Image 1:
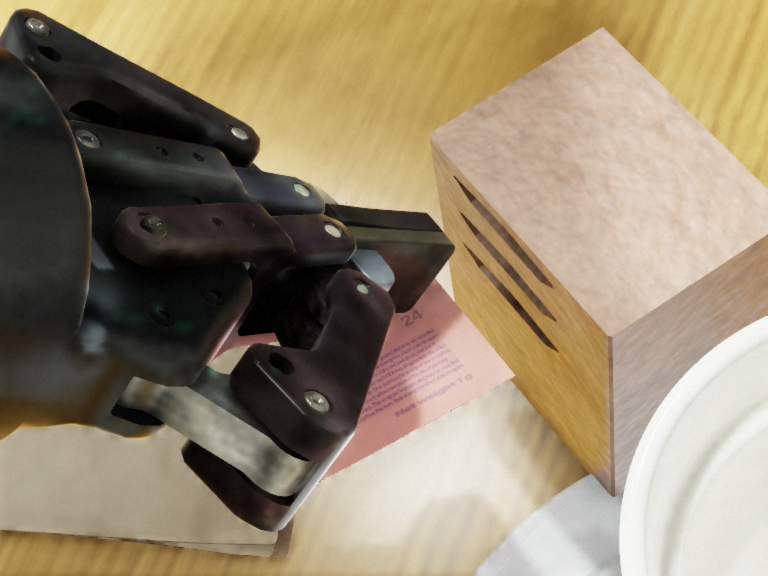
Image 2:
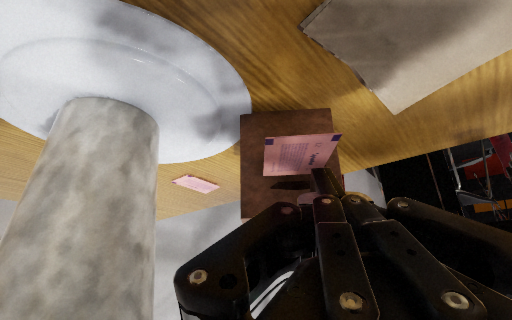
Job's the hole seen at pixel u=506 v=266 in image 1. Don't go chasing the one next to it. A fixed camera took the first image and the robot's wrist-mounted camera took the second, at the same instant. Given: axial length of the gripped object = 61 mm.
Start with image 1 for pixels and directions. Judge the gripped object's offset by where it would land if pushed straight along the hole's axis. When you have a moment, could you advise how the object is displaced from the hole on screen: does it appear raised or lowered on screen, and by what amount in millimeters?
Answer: Lowered, 6.2 mm
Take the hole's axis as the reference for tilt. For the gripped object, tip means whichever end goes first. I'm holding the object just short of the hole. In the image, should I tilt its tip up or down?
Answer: Up
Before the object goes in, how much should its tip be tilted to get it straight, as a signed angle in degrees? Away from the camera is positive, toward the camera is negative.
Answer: -5°
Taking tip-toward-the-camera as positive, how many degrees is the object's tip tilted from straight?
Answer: -5 degrees
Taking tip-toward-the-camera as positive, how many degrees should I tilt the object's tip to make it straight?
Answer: 5 degrees
